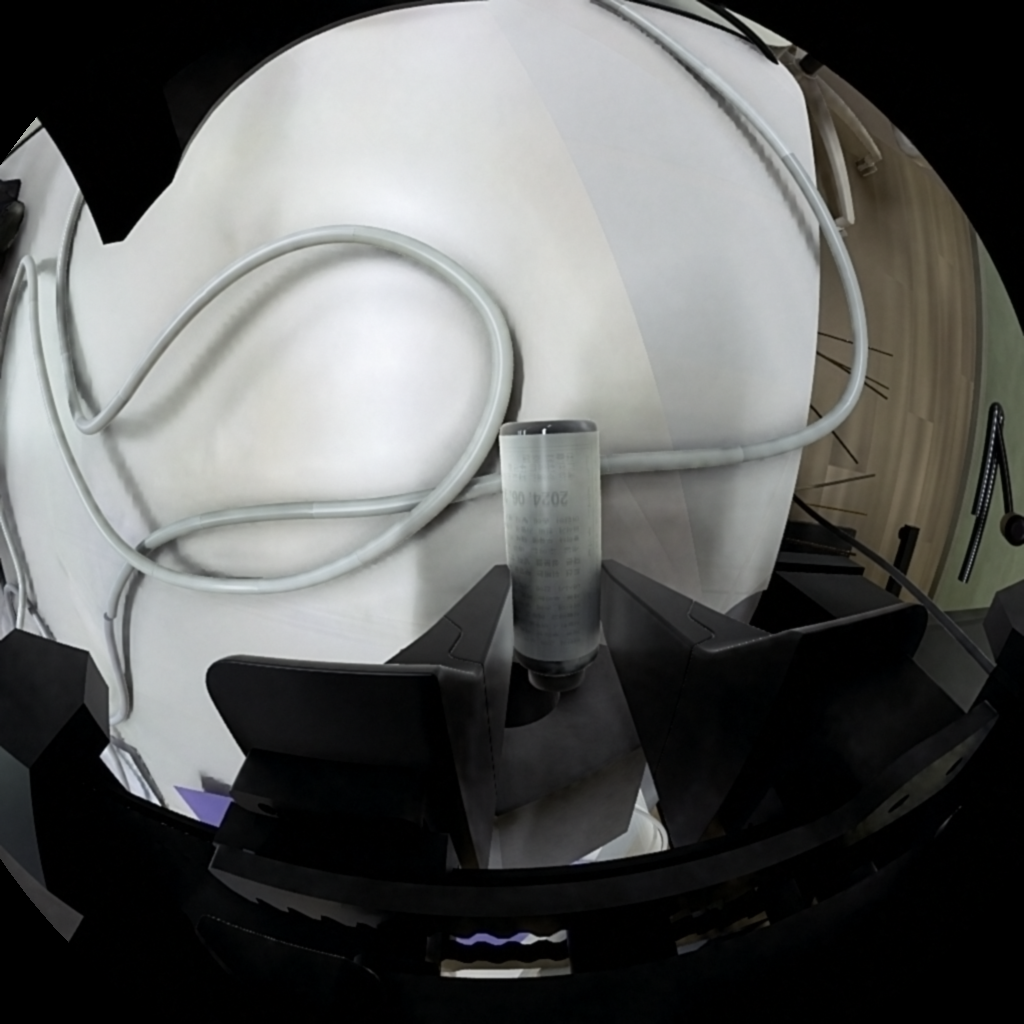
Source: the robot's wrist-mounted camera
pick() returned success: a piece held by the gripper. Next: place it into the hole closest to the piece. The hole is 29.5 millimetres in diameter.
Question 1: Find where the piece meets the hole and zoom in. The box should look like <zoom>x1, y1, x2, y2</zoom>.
<zoom>340, 370, 820, 850</zoom>
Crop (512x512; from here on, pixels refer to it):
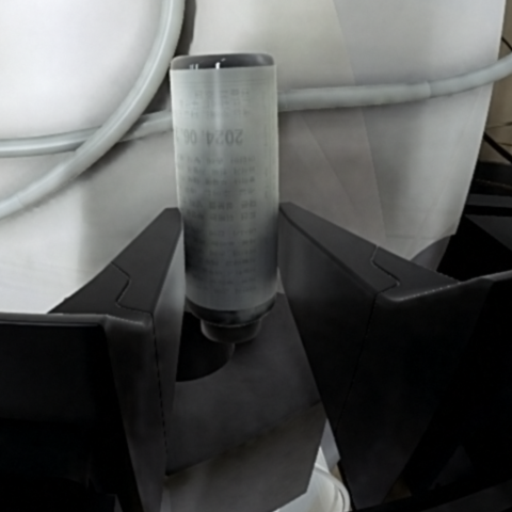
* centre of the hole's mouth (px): [177, 343]
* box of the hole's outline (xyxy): [121, 311, 234, 381]
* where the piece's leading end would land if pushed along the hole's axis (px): [231, 332]
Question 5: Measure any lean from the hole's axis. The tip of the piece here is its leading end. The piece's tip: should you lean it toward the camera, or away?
away
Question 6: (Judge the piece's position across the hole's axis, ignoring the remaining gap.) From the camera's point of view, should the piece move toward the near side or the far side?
Toward the near side.
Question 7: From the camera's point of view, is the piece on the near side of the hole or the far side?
The far side.
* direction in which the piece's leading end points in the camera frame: [0.06, 0.98, 0.20]
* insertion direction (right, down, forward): [0.03, 0.96, 0.26]
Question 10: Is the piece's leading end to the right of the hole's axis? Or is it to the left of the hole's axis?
right
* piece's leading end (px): [231, 326]
